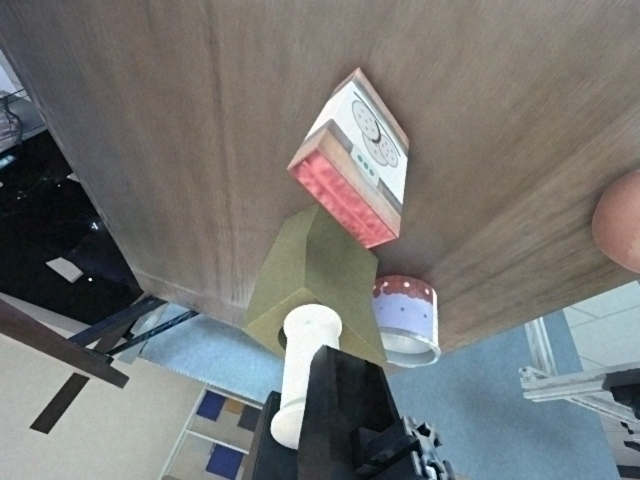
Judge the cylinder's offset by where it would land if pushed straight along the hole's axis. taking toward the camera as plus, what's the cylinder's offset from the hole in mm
+14.2 mm

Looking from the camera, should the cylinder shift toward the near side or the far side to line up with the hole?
Far side

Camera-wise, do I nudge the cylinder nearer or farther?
farther

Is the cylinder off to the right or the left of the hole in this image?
The right

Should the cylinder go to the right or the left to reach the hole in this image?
The left
